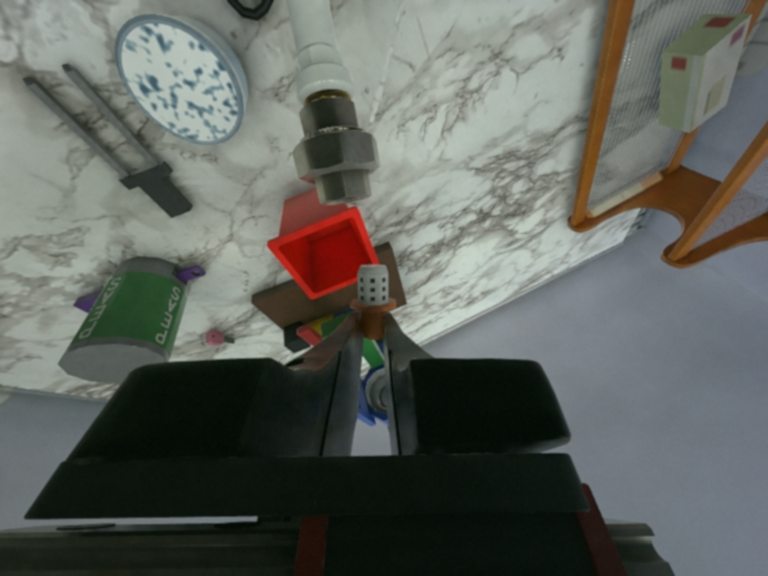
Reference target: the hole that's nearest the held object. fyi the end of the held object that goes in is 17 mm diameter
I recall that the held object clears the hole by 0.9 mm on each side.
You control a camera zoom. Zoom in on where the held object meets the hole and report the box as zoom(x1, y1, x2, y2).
zoom(270, 130, 480, 340)
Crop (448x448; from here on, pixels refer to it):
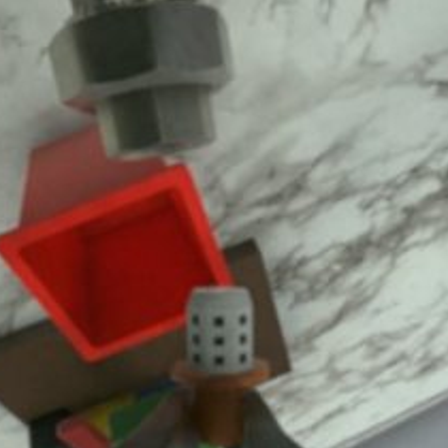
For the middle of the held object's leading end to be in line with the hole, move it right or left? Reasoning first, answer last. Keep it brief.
Leading end at (219, 290), hole at (163, 151)
Gap along the axis ≈ 36.4 mm
Pushed straight in, it lands at (192, 145)
Its miss has a component of 29.5 px right
Scale that way ≈ 4.06 px/mm
Offset = 29.5 / 4.06 = 7.3 mm
=> Left
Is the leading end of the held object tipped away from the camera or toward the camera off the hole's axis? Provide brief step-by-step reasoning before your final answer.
Leading end at (219, 290)
30 mm back along its center line: (221, 399)
If it were straight, that would be at (239, 393)
The difference has a component of 3.3 px toward the camera
At about 1.41 px/mm, that's 3.3 / 1.41 = 2.3 mm
Its rear end leans asin(2.3 / 30) = 4° that way, so its leading end points away from the camera
=> Away
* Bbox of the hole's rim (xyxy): [125, 144, 201, 158]
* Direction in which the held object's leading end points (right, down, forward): [0.00, -0.98, -0.20]
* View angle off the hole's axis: 86 degrees
